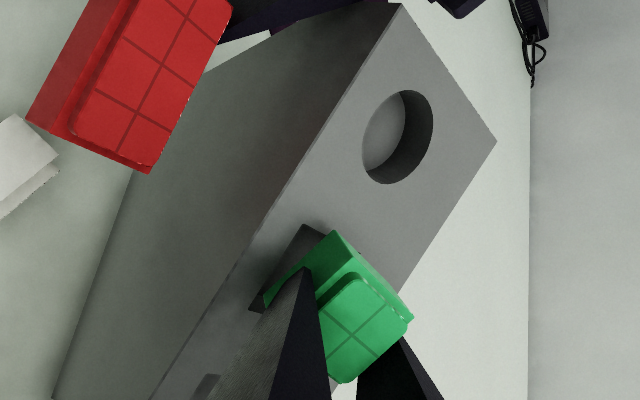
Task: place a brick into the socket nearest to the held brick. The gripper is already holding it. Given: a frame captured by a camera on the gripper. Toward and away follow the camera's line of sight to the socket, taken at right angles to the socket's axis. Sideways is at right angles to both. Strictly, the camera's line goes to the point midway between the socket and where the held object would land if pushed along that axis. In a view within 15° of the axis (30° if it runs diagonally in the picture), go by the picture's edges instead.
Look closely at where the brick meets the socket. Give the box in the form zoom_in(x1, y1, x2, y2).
zoom_in(190, 110, 450, 370)
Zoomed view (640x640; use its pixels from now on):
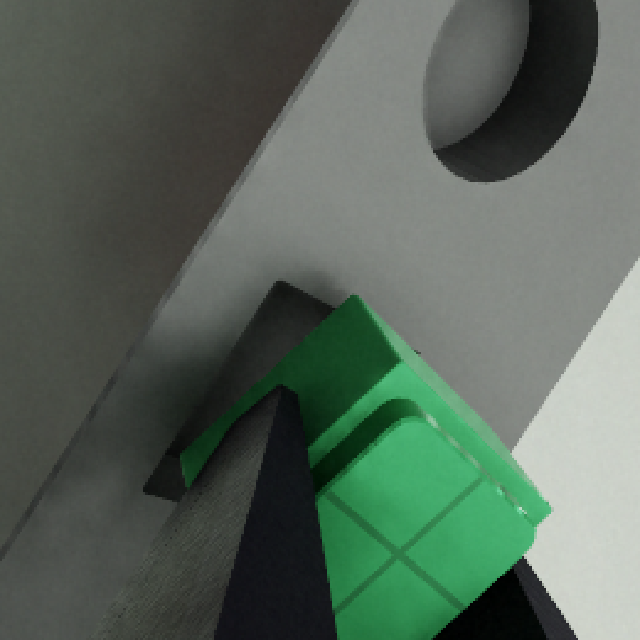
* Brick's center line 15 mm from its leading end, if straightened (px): [411, 509]
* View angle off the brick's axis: 35 degrees
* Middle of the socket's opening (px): [291, 417]
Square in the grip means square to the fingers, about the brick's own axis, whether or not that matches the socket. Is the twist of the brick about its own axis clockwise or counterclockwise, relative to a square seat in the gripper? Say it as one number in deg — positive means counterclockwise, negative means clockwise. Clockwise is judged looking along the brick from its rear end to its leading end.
-10
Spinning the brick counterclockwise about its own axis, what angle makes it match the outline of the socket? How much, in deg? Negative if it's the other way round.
+11
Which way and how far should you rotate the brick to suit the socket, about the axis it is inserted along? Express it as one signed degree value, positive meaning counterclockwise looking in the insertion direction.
+11°
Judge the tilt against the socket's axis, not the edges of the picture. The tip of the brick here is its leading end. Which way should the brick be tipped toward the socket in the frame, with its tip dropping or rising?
dropping
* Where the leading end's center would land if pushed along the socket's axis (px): [300, 403]
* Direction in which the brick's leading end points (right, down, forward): [-0.25, -0.33, 0.91]
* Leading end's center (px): [342, 443]
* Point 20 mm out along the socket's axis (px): [375, 499]
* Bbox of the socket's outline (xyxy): [139, 278, 421, 535]
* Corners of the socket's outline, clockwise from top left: [277, 278], [421, 353], [303, 535], [139, 492]
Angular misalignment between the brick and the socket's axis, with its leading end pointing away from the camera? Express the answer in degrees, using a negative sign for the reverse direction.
+18
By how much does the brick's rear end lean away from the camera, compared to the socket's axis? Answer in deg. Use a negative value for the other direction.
-18
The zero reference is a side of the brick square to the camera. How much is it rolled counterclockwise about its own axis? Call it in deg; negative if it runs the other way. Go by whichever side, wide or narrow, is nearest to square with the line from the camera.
+18
